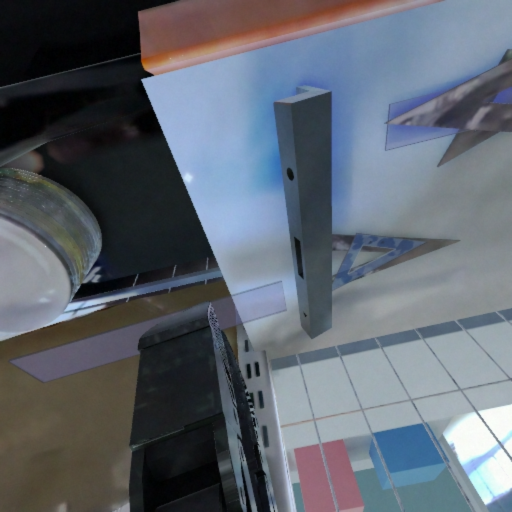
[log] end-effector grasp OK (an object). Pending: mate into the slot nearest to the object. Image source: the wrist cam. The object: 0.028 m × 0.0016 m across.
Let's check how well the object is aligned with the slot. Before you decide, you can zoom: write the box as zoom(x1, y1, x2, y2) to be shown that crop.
zoom(200, 190, 350, 340)
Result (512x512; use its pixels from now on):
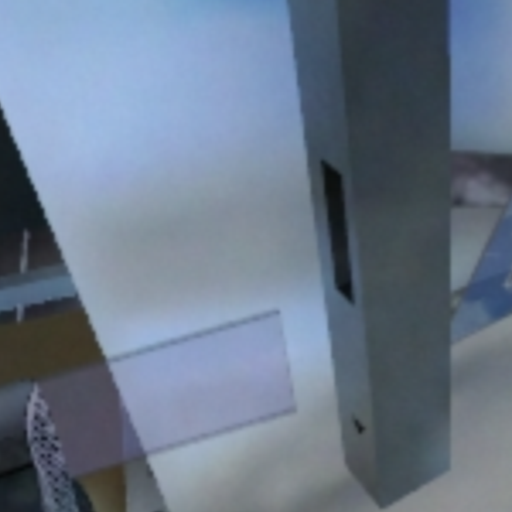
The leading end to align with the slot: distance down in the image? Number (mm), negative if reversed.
-17
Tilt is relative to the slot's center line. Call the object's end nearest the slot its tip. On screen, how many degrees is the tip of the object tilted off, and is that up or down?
10°, down
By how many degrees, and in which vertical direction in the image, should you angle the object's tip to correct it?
10° up
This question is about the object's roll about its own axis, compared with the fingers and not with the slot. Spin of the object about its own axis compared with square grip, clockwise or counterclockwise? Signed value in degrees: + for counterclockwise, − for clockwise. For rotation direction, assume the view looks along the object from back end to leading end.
-2
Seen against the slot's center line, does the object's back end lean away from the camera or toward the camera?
Away
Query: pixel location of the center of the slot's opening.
[338, 235]
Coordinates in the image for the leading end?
[287, 363]
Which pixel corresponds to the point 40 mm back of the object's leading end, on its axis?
[76, 425]
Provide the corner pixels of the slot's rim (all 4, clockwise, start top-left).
[320, 157], [341, 174], [354, 307], [335, 288]
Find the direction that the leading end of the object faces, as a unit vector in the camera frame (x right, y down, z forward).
[0.96, -0.27, 0.05]
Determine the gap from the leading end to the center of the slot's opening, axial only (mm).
21 mm
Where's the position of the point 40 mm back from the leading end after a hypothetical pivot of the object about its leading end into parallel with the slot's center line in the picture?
[88, 465]
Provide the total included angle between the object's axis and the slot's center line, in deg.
14°
